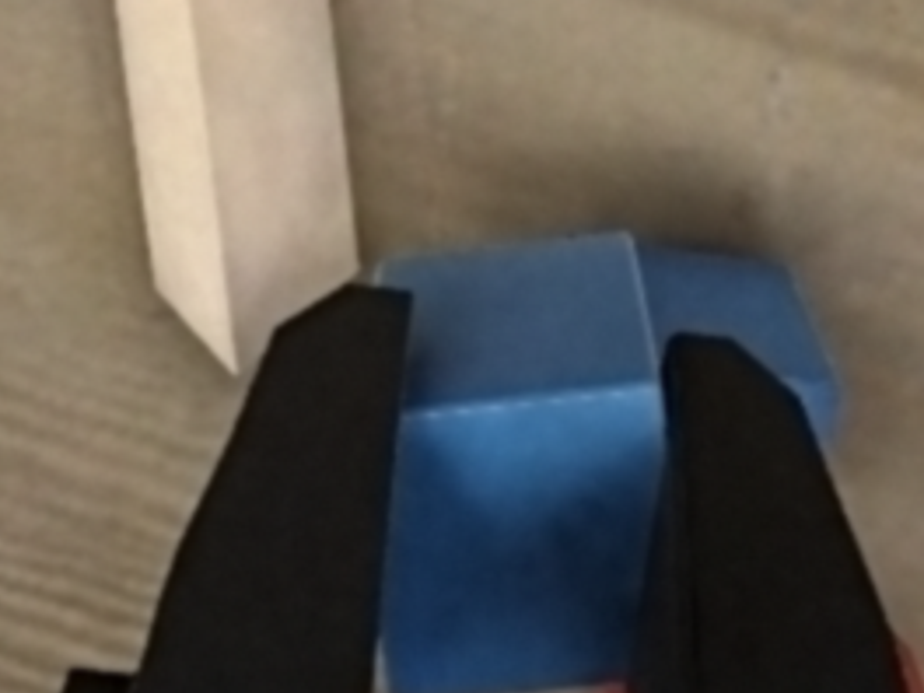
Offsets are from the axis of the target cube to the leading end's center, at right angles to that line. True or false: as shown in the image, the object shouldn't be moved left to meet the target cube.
True

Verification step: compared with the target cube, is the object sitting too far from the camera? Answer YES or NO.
NO

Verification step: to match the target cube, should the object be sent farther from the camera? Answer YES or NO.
YES

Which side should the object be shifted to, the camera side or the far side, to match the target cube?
The far side, 18.0 mm.

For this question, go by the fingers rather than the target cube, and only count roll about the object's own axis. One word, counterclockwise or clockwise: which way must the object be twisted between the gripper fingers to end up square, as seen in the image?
clockwise

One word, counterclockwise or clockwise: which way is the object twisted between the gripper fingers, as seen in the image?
counterclockwise

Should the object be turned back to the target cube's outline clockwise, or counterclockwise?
clockwise

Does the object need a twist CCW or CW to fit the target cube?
It needs a 16° twist CW.
